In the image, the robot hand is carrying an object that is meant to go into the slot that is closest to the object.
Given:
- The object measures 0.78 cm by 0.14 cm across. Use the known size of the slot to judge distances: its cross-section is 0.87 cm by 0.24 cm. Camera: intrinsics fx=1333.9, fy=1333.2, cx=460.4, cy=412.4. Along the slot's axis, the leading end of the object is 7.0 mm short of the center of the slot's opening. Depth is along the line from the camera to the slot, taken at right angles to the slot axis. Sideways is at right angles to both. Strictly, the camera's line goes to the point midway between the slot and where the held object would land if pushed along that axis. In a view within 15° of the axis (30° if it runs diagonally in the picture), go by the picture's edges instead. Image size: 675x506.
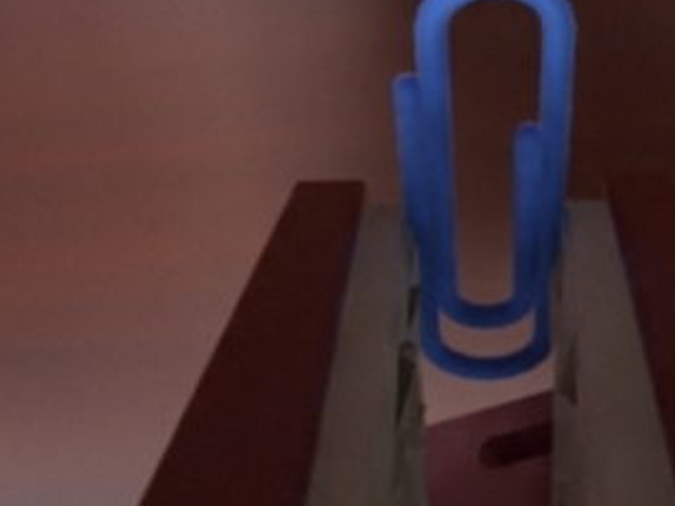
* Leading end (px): [487, 376]
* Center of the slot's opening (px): [542, 439]
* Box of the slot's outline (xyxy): [478, 408, 609, 469]
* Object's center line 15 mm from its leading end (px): [484, 194]
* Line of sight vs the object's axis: 35 deg
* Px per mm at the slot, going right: 16.5
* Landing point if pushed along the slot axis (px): [539, 438]
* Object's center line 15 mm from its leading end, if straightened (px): [348, 211]
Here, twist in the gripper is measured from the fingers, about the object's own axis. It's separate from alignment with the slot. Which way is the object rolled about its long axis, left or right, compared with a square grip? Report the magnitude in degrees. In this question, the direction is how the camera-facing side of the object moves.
1 deg left
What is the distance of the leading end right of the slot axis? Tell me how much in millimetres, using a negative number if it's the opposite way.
-0.1
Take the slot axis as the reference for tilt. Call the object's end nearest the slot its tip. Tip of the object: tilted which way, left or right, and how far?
21° to the left
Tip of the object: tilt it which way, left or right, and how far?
21° to the right
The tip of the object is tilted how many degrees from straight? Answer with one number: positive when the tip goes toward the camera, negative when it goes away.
-16°
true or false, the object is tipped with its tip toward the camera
false
